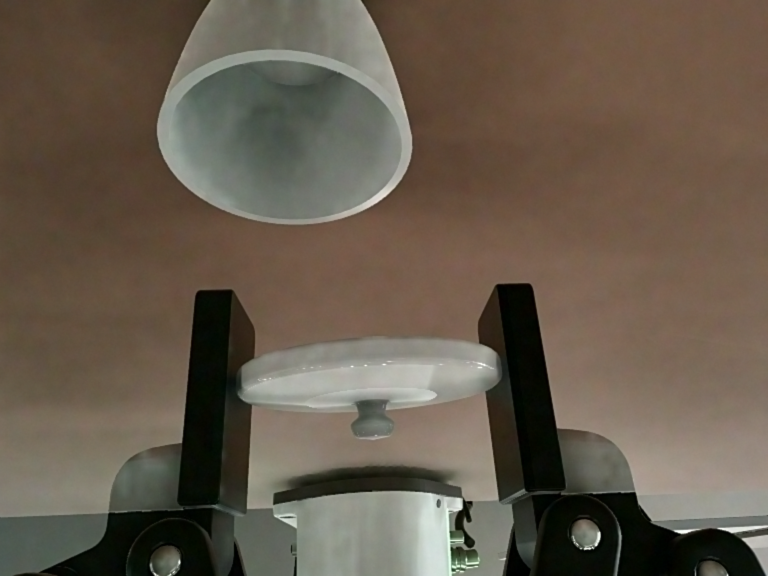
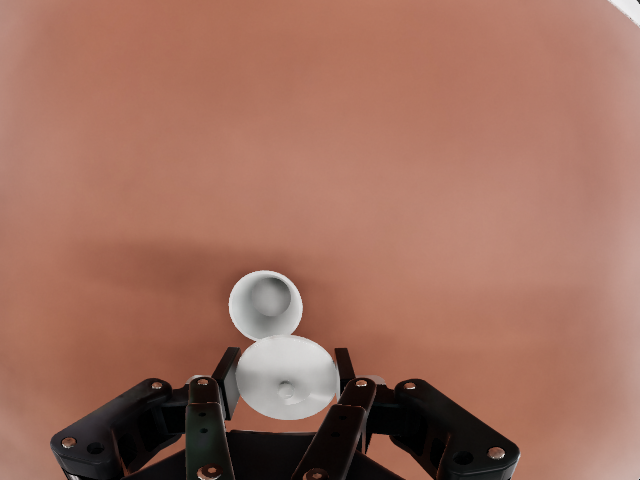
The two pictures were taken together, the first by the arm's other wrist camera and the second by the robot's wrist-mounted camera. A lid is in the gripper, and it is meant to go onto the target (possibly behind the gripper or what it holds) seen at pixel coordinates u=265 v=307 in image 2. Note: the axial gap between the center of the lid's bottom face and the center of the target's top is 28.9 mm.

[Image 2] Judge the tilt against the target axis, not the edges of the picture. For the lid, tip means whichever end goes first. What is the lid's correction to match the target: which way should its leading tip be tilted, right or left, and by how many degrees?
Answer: Right, 3 degrees
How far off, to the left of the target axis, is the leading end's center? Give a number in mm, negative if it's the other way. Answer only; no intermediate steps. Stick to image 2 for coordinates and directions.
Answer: -22
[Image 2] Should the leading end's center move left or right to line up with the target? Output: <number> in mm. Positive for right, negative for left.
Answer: -22
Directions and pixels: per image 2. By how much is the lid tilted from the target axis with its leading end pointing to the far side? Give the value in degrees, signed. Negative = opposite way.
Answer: -8
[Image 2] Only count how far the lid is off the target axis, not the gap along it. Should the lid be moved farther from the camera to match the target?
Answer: No
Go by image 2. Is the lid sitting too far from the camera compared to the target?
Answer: Yes
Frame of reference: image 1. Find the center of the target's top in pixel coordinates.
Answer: (289, 153)
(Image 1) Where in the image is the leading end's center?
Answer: (369, 369)
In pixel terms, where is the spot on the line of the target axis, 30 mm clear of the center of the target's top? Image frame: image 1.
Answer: (285, 307)
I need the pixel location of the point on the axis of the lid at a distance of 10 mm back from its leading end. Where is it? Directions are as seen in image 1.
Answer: (372, 420)
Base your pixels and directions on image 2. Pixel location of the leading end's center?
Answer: (286, 378)
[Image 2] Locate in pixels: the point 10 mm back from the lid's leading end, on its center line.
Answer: (286, 389)
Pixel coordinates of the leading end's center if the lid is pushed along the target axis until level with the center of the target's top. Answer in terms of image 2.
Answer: (289, 357)
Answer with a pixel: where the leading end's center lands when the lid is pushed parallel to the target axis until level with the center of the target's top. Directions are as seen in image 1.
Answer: (363, 246)
